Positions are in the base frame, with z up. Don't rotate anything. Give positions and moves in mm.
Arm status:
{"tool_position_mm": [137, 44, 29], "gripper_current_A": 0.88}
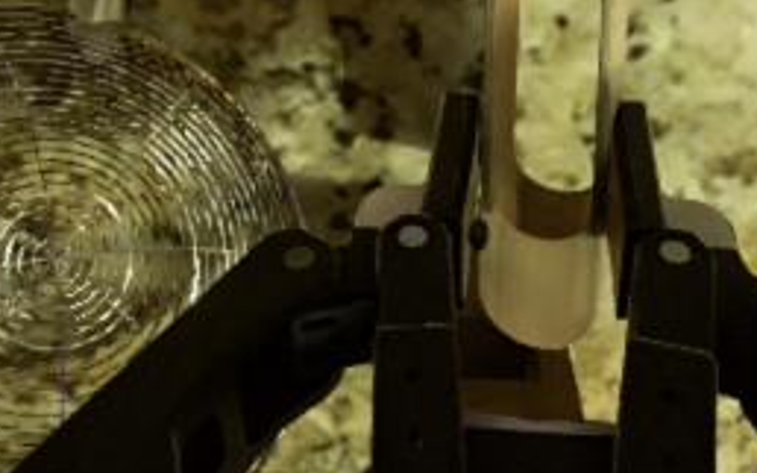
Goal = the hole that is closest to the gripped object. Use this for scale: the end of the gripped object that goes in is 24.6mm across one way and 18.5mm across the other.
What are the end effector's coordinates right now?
[137, 44, 29]
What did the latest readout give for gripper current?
0.88 A
